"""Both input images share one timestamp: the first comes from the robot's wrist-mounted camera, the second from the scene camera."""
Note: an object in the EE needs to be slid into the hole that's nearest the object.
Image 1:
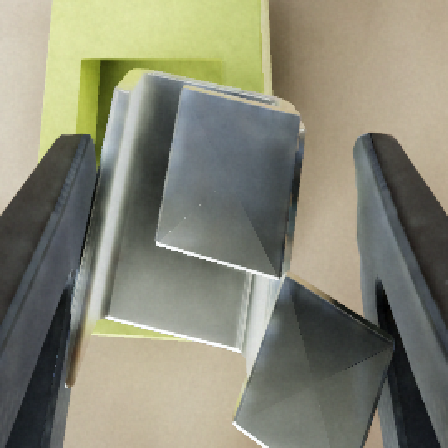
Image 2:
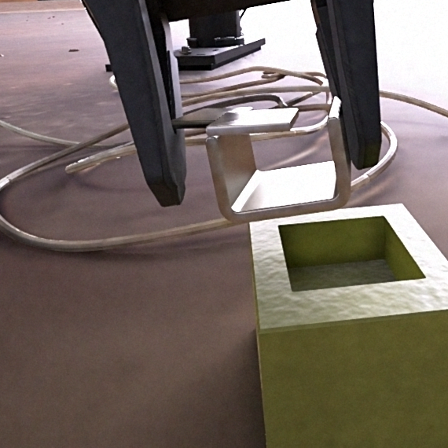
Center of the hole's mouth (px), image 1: (148,163)
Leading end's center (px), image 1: (193,197)
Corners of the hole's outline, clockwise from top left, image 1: (81,58), (222,58), (226,287), (65,279)
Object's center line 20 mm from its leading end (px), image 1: (185,259)
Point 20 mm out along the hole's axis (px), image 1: (116,190)
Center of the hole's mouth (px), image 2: (343,248)
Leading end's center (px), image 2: (294,194)
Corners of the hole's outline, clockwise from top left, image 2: (277,225), (384,215), (427,278), (291,292)
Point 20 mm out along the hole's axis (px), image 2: (341,163)
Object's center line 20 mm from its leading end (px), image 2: (278,104)
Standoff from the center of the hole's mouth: 13.1 mm
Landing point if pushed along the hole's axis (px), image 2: (297,249)
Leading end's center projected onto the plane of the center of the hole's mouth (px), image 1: (205,179)

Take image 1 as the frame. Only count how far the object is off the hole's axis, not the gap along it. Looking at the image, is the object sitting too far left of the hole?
No

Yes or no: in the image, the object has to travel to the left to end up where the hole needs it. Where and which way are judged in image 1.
Yes

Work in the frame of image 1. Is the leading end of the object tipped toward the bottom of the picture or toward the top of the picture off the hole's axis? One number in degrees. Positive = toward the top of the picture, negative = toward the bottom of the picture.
6

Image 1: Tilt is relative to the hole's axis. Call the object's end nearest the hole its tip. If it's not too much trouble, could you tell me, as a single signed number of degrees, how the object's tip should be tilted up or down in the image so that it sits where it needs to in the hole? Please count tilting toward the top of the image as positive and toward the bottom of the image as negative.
-6°

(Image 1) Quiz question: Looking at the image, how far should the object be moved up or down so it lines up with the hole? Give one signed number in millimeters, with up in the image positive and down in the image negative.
+2.0 mm

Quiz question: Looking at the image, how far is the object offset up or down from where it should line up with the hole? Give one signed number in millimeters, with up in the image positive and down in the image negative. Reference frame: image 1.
-2.0 mm

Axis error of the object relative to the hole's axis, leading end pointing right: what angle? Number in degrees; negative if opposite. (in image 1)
-7

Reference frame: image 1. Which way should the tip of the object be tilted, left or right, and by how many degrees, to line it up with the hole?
Right, 7 degrees

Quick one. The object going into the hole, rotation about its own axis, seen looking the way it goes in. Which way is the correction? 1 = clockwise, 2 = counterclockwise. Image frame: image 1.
2

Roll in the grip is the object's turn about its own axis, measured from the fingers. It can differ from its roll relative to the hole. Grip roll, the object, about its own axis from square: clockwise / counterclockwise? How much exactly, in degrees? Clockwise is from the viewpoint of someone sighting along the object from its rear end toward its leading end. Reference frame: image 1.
Clockwise, 10 degrees

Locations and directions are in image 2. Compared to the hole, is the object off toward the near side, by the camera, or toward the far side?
Toward the far side, 0.6 mm.

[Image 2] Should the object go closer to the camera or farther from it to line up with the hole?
Closer
